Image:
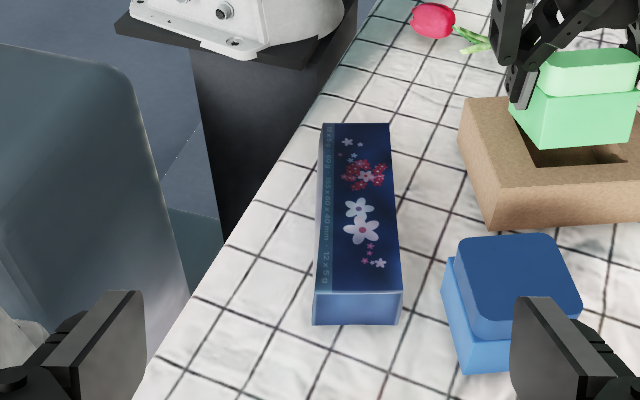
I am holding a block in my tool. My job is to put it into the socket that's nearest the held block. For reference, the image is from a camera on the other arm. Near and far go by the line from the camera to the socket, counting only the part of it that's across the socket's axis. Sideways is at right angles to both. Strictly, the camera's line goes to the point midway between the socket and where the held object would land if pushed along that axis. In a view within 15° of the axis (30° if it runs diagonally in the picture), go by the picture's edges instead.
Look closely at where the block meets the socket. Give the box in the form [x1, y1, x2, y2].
[390, 0, 640, 250]
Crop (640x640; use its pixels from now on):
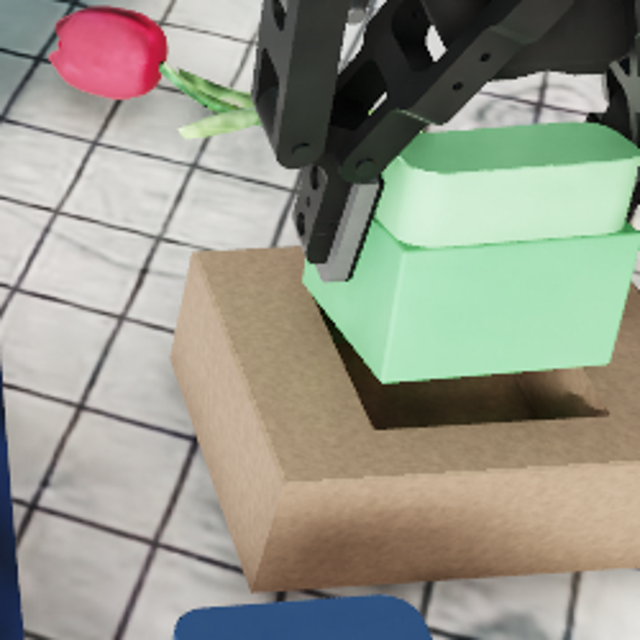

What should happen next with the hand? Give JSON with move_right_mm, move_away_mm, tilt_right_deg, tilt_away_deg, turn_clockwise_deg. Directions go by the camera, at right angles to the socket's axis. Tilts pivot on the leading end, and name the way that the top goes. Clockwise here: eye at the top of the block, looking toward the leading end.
{"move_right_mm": 2.7, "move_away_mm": 7.5, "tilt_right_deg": 8, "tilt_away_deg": -11, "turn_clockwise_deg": 1}
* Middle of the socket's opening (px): (450, 343)
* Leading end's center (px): (447, 321)
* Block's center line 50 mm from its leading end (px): (480, 150)
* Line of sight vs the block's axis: 64.1°
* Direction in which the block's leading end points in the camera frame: [0.04, 0.83, 0.55]
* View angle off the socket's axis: 52.3°
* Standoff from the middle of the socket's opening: 0.013 m
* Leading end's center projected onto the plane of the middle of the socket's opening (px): (434, 355)
